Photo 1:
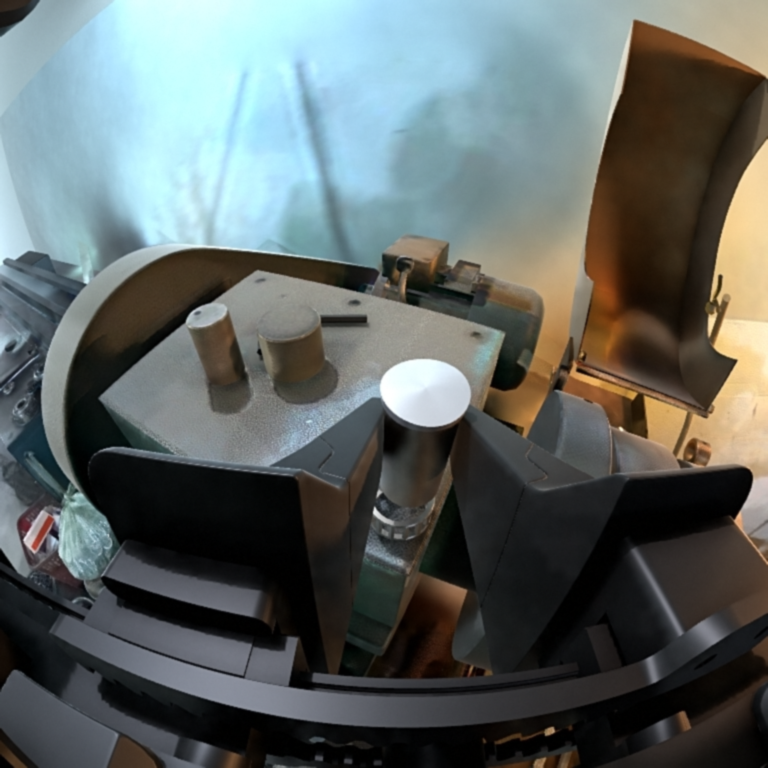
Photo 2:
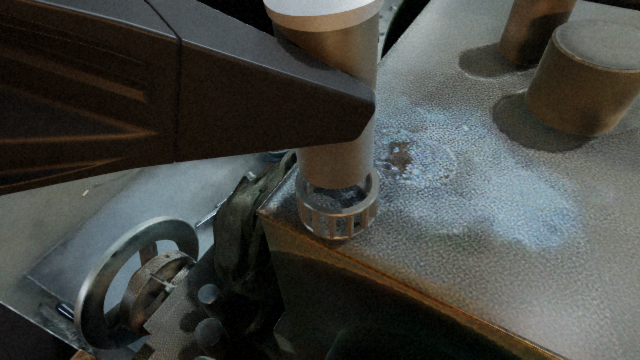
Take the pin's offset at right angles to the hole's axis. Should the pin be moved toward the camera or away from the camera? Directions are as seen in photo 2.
away from the camera
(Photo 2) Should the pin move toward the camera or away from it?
away
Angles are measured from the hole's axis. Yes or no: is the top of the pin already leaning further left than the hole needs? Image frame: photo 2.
yes
